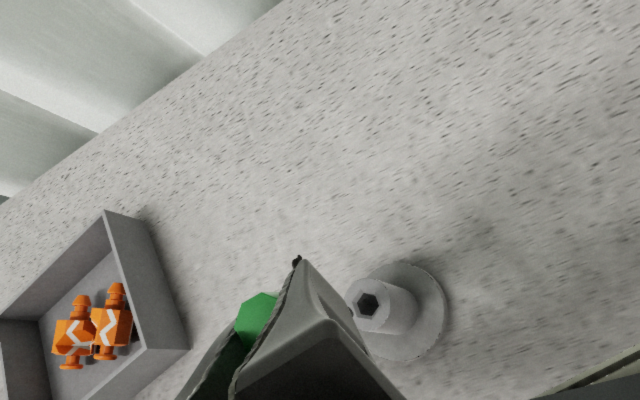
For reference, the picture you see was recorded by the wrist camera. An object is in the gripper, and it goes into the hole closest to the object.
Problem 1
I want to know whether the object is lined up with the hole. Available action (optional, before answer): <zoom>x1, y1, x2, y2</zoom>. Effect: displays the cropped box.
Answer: <zoom>310, 270, 410, 370</zoom>
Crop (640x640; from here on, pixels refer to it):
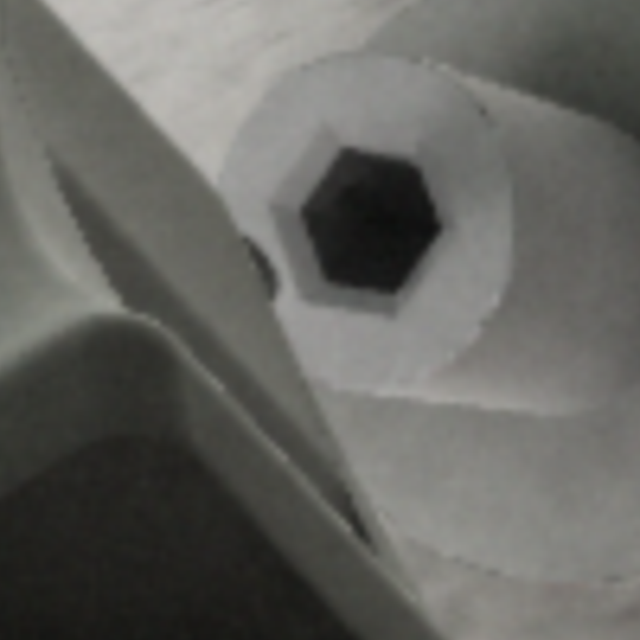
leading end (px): (256, 283)
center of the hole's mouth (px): (361, 217)
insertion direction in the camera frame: [0.50, 0.27, 0.82]
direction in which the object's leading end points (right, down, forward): [0.37, 0.17, 0.91]
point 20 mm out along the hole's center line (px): (221, 185)
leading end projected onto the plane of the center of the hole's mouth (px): (355, 300)
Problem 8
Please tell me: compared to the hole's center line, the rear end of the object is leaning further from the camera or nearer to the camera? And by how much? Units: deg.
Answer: Can't tell exactly from this view: probably between 28° nearer and 5° further. I'd look again from closer, or from another side.
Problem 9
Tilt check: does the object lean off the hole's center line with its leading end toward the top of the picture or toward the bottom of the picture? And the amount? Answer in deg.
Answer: Hard to tell from this view: somewhere between 15° up and 17° down. I'd look again from closer, or from another side.
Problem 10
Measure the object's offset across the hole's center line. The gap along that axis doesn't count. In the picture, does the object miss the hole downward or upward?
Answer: It misses downward in the picture.
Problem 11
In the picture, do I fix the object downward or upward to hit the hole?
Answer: Fix it upward in the picture.
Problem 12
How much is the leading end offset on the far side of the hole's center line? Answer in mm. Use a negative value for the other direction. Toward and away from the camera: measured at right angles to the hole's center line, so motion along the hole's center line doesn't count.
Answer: -0.6
